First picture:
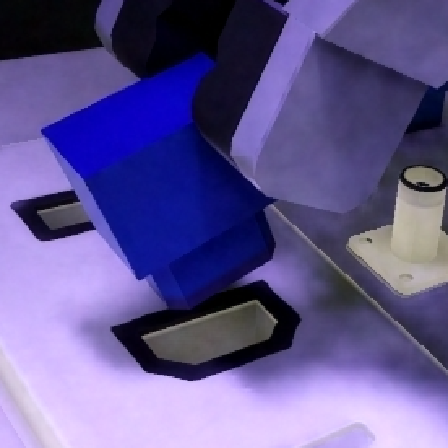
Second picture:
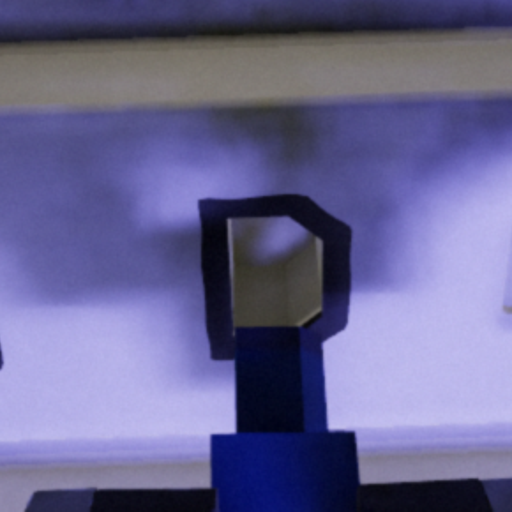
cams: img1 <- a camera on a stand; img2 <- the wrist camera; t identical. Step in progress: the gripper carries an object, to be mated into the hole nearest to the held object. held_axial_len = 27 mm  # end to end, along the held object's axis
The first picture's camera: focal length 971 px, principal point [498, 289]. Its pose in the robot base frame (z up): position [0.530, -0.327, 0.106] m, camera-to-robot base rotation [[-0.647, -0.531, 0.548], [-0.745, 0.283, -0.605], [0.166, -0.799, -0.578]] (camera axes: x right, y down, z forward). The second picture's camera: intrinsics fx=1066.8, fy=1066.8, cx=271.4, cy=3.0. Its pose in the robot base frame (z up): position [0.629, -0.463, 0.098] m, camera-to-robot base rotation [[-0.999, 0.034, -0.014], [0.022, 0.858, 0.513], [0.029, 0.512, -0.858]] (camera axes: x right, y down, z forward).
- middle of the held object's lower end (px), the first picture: [217, 268]
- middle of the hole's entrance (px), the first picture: [215, 331]
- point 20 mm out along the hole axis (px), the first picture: [215, 211]
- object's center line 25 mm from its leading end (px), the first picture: [151, 121]
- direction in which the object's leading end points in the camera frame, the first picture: [0.09, 0.66, 0.74]
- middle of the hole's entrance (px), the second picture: [276, 281]
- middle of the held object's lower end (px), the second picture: [279, 360]
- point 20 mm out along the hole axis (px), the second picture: [283, 441]
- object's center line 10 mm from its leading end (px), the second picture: [283, 465]
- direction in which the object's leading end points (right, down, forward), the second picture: [-0.03, -0.77, 0.64]
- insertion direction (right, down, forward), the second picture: [-0.03, -0.51, 0.86]
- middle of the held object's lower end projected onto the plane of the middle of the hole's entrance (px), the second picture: [276, 279]
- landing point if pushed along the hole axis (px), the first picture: [217, 331]

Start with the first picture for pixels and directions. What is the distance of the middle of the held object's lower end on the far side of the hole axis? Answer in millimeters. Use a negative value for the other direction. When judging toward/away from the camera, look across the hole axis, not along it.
+0.1

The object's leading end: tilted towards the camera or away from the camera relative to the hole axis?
away

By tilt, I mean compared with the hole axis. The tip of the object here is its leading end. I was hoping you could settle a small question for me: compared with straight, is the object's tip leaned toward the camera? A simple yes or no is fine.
No

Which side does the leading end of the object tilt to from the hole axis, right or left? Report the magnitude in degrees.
right, 17°

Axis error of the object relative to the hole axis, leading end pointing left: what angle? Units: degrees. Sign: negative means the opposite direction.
-17
